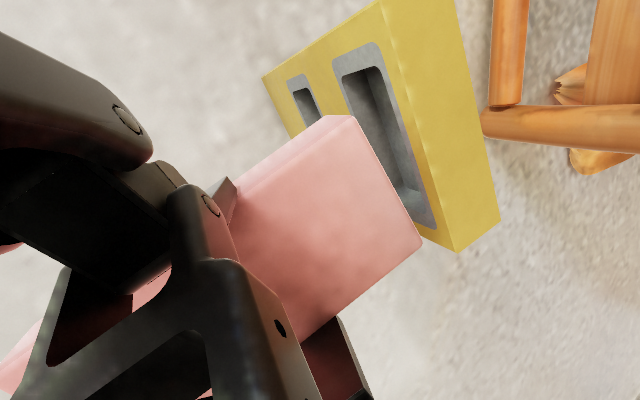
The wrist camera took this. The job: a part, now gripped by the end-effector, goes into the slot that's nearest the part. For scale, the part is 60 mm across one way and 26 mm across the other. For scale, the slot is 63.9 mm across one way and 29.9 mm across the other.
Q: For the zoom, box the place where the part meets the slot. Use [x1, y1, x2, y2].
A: [210, 20, 590, 400]
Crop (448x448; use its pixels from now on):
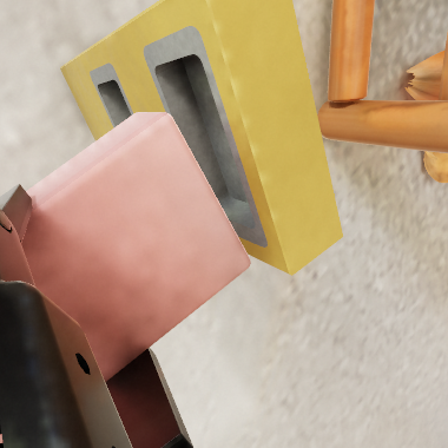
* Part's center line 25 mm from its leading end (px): (138, 232)
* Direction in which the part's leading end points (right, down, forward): [0.80, -0.60, 0.10]
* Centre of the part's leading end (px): (197, 187)

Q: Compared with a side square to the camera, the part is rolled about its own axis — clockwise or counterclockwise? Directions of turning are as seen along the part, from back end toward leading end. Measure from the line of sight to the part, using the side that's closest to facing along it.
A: Clockwise
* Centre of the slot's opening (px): (204, 148)

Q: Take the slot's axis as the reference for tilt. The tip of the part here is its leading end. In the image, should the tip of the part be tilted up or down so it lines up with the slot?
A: down

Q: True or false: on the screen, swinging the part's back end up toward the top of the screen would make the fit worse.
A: False

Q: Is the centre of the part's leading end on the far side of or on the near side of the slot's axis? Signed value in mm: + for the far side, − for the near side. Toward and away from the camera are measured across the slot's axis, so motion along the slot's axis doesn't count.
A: -8.0

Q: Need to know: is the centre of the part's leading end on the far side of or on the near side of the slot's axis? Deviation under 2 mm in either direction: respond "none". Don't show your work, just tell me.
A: Near side
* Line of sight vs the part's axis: 73.4 degrees

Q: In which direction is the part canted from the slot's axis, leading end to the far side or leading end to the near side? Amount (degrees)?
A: 7.7 degrees to the near side
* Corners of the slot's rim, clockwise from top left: (152, 66), (198, 52), (257, 230), (208, 212)
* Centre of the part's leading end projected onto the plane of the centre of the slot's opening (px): (229, 166)
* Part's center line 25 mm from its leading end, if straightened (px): (135, 226)

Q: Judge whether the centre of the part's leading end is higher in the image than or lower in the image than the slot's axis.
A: Lower

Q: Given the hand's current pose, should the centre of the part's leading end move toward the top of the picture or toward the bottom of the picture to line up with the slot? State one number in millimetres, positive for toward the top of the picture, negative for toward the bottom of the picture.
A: 10.3
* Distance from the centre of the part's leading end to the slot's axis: 13.0 mm
